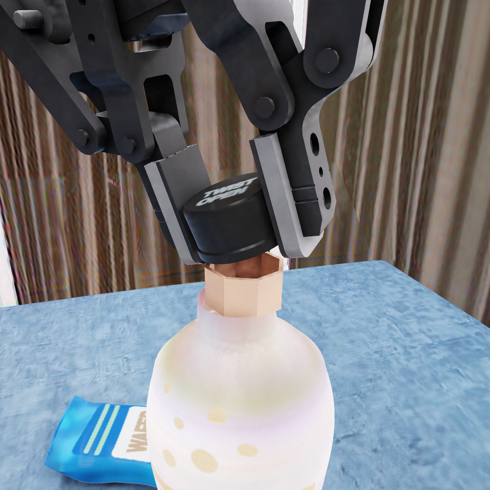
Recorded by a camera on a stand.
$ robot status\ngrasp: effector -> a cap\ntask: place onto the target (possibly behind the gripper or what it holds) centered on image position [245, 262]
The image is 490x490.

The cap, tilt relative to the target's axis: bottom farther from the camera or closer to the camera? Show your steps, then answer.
Bottom at (246, 237)
10 mm back along its center line: (236, 210)
If it were straight, that would be at (246, 208)
The difference has a component of 0.3 px closer to the camera
At about 0.94 px/mm, that's 0.3 / 0.94 = 0.3 mm
Its upper end leans asin(0.3 / 10) = 2° that way, so its bottom points farther from the camera
So: farther
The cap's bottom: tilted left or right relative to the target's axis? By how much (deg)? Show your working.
Bottom at (246, 237)
10 mm back along its center line: (236, 210)
If it were straight, that would be at (246, 208)
The difference has a component of 10.4 px left
At about 3.13 px/mm, that's 10.4 / 3.13 = 3.3 mm
Its upper end leans asin(3.3 / 10) = 19° that way, so its bottom points right
So: 19 degrees right
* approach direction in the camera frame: [-0.01, 0.93, 0.38]
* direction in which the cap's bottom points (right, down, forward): [0.32, 0.87, 0.39]
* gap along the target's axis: 8.7 mm
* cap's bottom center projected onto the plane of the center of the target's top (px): (245, 262)
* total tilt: 20 degrees
